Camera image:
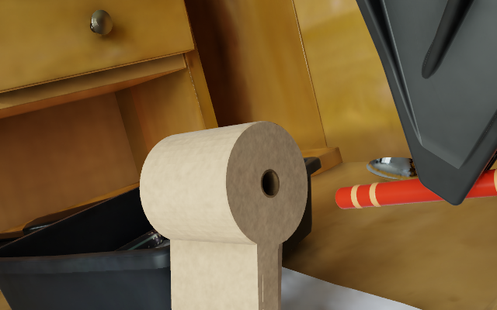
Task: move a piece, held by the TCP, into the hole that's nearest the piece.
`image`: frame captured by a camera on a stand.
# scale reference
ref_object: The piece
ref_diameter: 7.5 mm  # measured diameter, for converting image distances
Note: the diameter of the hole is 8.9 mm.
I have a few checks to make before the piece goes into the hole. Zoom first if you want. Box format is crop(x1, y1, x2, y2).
crop(210, 60, 460, 310)
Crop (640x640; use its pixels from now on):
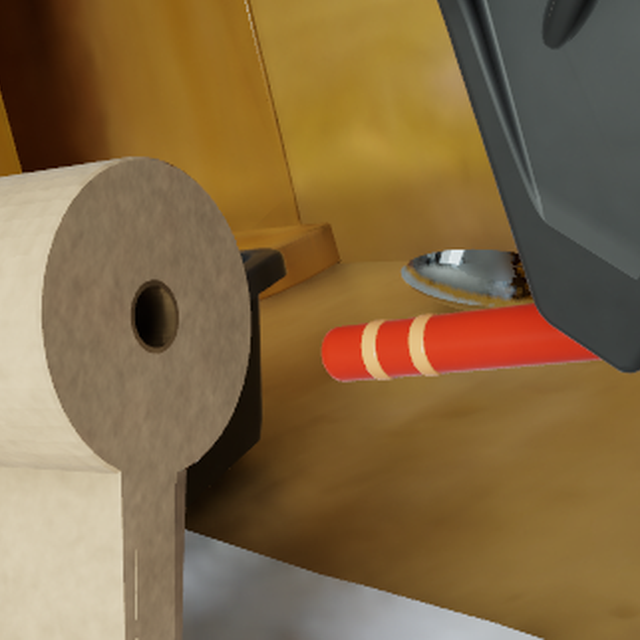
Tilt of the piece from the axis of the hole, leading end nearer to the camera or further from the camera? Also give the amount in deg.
Further, 1.4°
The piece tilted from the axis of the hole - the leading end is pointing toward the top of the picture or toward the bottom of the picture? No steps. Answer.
Down
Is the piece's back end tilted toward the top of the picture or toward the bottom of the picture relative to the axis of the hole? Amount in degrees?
Up, 4.1°
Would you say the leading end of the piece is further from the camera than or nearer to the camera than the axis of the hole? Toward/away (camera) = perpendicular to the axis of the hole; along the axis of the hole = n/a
Further
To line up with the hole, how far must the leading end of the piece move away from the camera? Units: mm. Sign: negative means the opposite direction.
-2.7
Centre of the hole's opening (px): [155, 316]
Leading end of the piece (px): [333, 354]
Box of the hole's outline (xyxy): [134, 285, 175, 347]
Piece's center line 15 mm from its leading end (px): [434, 344]
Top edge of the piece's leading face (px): [330, 327]
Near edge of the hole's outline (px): [134, 317]
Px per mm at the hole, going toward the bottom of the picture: 7.0
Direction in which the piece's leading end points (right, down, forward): [-0.71, 0.14, 0.69]
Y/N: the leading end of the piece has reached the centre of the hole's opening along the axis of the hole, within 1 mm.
No
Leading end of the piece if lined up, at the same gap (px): [319, 309]
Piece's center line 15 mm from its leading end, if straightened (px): [436, 353]
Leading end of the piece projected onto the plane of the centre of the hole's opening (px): [168, 357]
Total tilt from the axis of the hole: 4.3°
